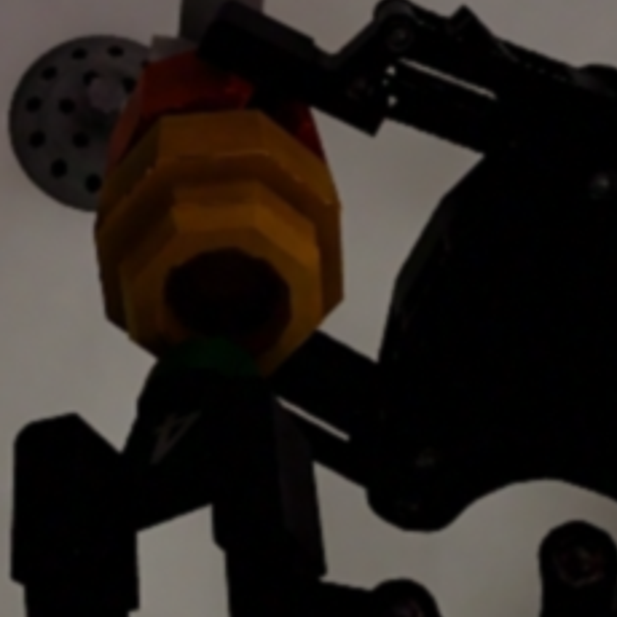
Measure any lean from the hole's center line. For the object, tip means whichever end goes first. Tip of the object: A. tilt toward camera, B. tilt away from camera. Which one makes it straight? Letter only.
A
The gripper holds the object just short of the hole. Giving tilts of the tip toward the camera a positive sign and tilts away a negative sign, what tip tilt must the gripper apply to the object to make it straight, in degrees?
+6.7°
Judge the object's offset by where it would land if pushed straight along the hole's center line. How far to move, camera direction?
10 mm toward the camera.
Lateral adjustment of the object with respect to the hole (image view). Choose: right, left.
Right
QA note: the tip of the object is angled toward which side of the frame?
Right
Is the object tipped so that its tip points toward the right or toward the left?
Its tip points toward the right.
